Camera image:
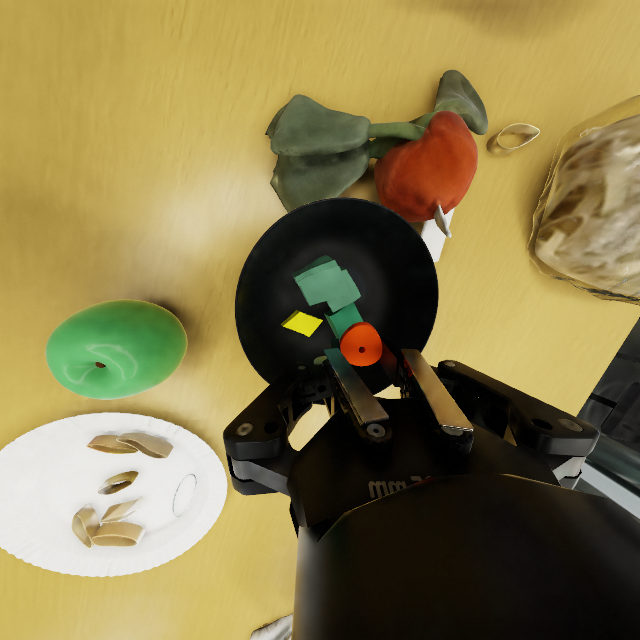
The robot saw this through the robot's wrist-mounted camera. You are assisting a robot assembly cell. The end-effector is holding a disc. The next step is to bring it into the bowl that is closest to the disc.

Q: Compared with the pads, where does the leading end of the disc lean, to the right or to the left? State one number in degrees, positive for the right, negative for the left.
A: -0.9

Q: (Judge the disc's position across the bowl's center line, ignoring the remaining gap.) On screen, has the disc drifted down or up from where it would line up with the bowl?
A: Down

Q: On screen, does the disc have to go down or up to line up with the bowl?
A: Up

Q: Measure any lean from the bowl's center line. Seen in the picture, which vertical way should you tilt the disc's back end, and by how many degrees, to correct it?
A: Up, 6.9°

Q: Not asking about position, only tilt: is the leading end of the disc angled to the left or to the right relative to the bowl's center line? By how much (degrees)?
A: right, 10.5°

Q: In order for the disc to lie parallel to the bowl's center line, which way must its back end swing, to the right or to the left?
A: right

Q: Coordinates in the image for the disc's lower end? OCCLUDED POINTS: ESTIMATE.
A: (359, 342)

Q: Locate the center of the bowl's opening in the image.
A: (346, 315)

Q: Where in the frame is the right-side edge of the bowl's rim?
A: (436, 310)

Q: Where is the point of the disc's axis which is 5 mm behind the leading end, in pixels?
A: (360, 345)

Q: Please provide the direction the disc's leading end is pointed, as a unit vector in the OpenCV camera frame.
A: [-0.01, -0.37, 0.93]

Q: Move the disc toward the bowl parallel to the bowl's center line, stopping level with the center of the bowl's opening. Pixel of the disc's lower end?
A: (356, 339)

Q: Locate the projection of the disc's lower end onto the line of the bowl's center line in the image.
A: (348, 316)

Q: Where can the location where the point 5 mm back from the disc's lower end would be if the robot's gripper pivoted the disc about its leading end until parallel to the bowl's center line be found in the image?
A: (361, 344)
